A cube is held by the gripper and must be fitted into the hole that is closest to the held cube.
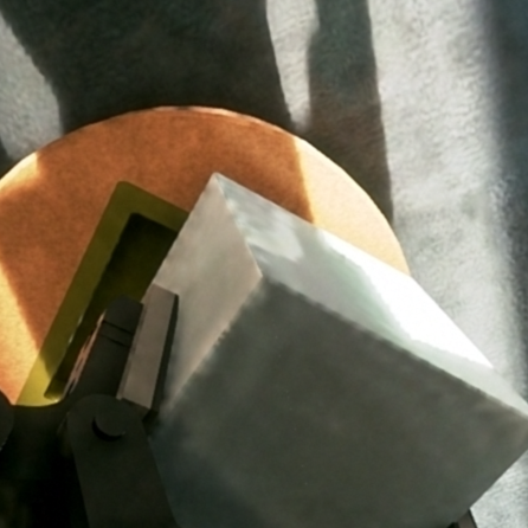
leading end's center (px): (258,320)
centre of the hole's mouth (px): (187,352)
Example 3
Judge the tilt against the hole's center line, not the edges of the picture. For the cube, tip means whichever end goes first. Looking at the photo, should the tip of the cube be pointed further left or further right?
It should be pointed further right.
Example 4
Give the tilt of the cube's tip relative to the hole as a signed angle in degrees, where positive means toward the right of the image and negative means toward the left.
-2°
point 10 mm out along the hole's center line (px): (185,367)
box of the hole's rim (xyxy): [42, 209, 334, 471]
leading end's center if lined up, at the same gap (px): (184,373)
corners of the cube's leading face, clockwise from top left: (214,169), (412,278), (293,439), (106,362)
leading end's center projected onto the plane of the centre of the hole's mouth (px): (256,303)
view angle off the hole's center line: 29°
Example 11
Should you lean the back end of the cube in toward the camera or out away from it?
toward
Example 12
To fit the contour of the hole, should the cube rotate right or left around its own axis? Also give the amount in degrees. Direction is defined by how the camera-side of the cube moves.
left, 2°
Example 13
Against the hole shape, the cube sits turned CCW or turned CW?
CW
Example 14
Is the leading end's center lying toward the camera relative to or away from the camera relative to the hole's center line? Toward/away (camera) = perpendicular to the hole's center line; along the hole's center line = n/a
toward
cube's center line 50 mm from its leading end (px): (279,432)
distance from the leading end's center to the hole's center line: 29.4 mm
